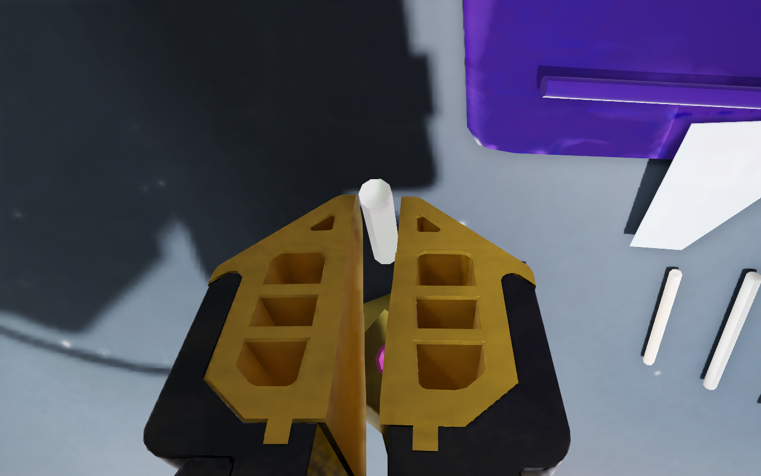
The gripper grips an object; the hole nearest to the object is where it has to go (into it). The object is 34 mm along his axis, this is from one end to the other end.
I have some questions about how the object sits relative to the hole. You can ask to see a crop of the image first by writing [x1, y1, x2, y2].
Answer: [260, 150, 540, 430]
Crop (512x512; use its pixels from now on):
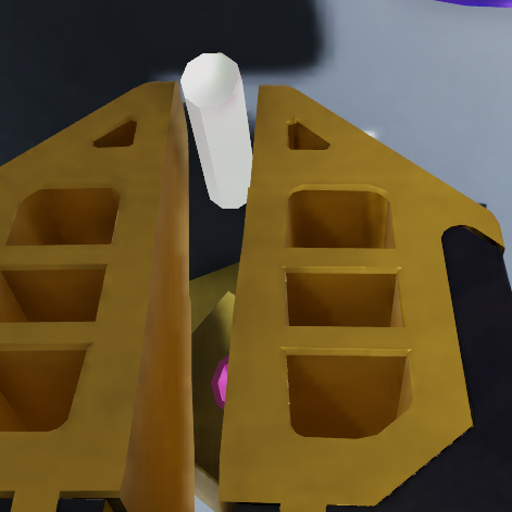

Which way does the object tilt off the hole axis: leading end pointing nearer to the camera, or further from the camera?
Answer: Further

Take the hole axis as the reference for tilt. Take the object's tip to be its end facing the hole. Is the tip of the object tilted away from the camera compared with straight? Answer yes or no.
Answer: yes

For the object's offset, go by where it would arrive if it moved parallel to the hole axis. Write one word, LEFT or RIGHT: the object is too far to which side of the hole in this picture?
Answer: RIGHT

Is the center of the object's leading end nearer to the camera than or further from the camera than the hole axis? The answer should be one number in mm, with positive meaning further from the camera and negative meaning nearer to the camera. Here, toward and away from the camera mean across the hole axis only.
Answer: 17.8
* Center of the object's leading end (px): (231, 186)
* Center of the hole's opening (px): (247, 383)
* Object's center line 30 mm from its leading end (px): (213, 93)
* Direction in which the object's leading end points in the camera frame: [0.08, 0.37, 0.93]
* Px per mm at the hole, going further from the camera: 6.3
